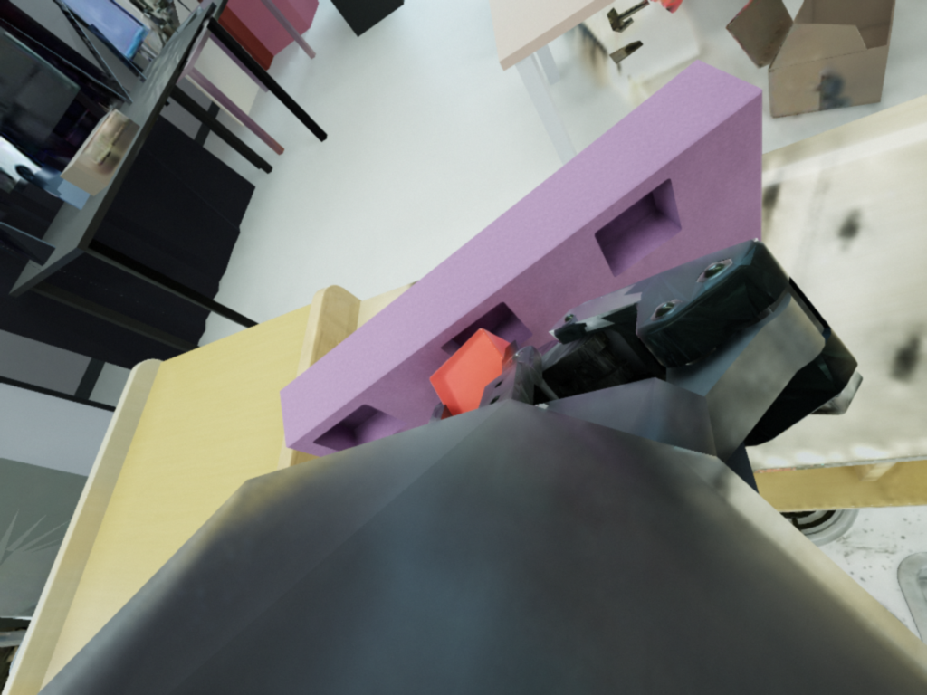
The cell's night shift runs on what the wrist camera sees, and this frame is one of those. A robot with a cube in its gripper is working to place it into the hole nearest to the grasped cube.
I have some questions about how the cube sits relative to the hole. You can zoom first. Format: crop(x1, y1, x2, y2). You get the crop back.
crop(340, 190, 600, 450)
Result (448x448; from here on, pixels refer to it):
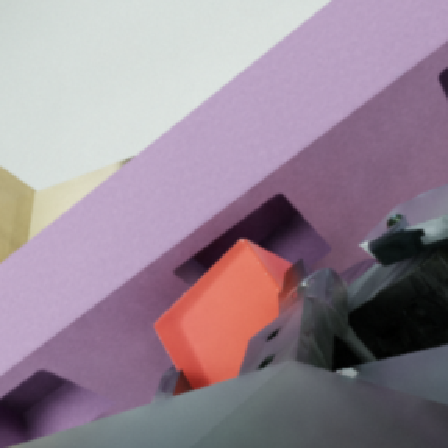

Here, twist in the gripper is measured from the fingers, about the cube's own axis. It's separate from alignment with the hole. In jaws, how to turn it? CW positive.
+8°

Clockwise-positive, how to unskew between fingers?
+8°

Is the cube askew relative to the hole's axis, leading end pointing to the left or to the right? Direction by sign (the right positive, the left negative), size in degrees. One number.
-6

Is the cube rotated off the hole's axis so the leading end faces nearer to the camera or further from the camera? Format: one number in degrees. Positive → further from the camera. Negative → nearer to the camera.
-4

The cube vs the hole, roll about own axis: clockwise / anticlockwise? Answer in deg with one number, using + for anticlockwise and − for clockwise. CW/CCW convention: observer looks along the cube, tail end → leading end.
8

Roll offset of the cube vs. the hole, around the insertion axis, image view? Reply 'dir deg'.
ccw 8

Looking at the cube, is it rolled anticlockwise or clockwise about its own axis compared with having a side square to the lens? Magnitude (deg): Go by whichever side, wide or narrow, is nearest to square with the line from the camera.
Anticlockwise, 20°

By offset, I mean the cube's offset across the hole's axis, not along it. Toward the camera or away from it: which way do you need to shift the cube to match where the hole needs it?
Away

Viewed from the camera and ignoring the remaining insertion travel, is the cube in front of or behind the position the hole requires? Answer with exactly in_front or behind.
in_front

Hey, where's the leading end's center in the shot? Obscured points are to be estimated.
(230, 295)

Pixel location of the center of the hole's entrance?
(255, 260)

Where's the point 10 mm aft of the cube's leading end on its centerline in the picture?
(251, 326)

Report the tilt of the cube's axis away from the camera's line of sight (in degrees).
59°

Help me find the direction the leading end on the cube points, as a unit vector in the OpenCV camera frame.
[-0.45, -0.70, 0.55]

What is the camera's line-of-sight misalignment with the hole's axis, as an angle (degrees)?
53°

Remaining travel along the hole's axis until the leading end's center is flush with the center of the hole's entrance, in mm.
9 mm

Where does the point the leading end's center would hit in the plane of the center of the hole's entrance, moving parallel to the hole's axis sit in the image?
(217, 268)

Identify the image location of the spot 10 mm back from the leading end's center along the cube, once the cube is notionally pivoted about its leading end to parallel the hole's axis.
(246, 327)
